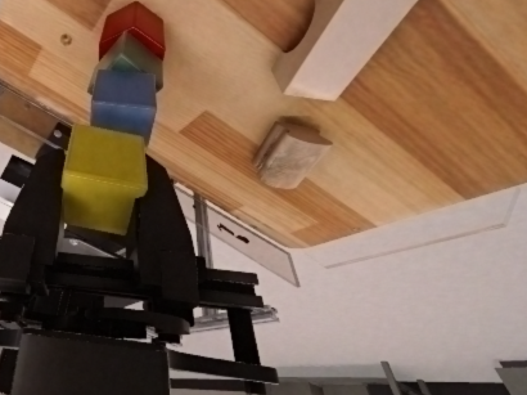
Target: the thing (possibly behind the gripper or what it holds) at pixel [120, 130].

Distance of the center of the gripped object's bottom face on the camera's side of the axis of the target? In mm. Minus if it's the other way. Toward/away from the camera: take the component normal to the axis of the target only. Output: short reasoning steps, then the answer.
Leading end at [101, 155], target at [120, 130]
Gap along the axis ≈ 18.0 mm
Pushed straight on, it lands at [107, 128]
Its miss has a component of 0.7 px away from the camera
Scale that way ≈ 1.63 px/mm
Offset = 0.7 / 1.63 = 0.4 mm
So: -0.4
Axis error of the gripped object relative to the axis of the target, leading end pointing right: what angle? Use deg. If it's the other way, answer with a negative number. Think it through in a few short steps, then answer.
Leading end at [101, 155]
20 mm back along its center line: [98, 188]
If it were straight, that would be at [94, 191]
The difference has a component of 3.5 px right
At about 2.59 px/mm, that's 3.5 / 2.59 = 1.4 mm
Its tail end leans asin(1.4 / 20) = 4° that way, so its leading end points left
So: -4
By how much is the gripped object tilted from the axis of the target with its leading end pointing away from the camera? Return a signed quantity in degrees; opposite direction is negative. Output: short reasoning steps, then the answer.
Leading end at [101, 155]
20 mm back along its center line: [98, 188]
If it were straight, that would be at [94, 191]
The difference has a component of 2.8 px towards the camera
At about 1.58 px/mm, that's 2.8 / 1.58 = 1.8 mm
Its tail end leans asin(1.8 / 20) = 5° that way, so its leading end points away from the camera
So: 5
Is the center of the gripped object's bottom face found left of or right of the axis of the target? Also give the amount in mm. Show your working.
Leading end at [101, 155], target at [120, 130]
Gap along the axis ≈ 18.0 mm
Pushed straight on, it lands at [107, 128]
Its miss has a component of 12.7 px left
Scale that way ≈ 2.12 px/mm
Offset = 12.7 / 2.12 = 6.0 mm
So: Left, 6.0 mm
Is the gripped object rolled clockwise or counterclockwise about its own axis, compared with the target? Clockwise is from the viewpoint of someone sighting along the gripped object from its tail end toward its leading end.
Clockwise
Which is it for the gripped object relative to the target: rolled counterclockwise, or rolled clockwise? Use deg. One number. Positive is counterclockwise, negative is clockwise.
-8
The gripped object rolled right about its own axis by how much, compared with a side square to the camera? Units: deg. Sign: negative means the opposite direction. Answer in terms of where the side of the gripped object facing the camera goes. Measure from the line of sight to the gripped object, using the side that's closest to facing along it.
7
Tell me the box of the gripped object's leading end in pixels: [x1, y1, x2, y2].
[65, 121, 144, 184]
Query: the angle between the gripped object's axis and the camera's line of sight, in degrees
41°
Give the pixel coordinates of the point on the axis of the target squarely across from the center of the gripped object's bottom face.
[115, 156]
